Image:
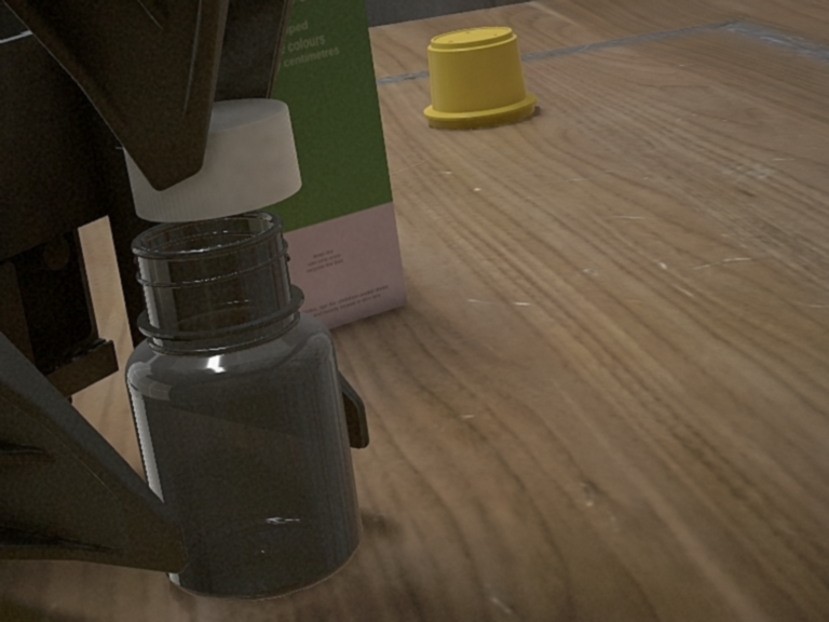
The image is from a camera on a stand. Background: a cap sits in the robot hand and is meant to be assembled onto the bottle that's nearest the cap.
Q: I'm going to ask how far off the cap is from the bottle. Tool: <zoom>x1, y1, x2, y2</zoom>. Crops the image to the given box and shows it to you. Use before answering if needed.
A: <zoom>20, 0, 380, 360</zoom>
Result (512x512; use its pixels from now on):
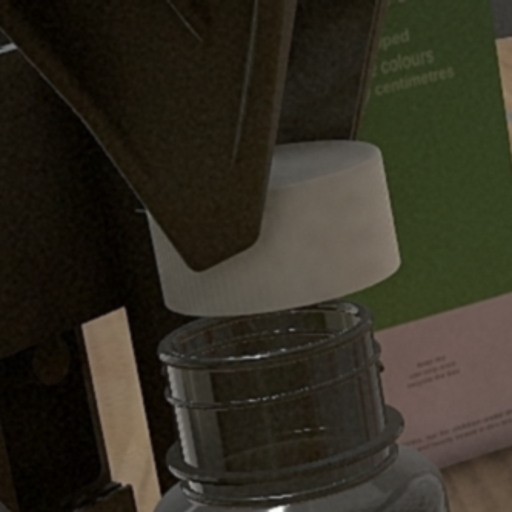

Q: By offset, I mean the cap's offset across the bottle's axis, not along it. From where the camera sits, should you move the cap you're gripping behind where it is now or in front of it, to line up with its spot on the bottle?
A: In front

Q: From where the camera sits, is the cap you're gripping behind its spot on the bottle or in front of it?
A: Behind

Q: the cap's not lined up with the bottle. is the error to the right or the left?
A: to the right

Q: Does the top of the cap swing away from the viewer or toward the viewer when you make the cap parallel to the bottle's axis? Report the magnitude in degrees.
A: 0°

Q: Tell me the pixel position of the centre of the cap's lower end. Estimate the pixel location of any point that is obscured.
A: (283, 282)

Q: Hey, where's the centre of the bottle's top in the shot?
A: (265, 327)

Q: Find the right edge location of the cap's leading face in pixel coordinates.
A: (400, 261)

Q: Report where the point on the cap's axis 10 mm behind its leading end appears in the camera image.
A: (271, 220)

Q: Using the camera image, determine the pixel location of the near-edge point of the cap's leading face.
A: (288, 309)

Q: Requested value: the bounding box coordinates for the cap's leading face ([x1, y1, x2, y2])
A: [165, 250, 400, 316]

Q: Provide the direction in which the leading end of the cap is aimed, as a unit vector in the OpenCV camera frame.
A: [0.15, 0.94, 0.30]

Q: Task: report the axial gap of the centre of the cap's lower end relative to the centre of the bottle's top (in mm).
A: 3.2 mm

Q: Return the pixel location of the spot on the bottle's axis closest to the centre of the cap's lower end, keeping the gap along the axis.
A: (261, 307)

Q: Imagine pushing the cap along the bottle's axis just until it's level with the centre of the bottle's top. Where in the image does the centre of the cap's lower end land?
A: (286, 302)

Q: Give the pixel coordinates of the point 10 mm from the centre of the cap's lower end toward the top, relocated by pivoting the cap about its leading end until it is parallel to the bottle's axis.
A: (272, 220)
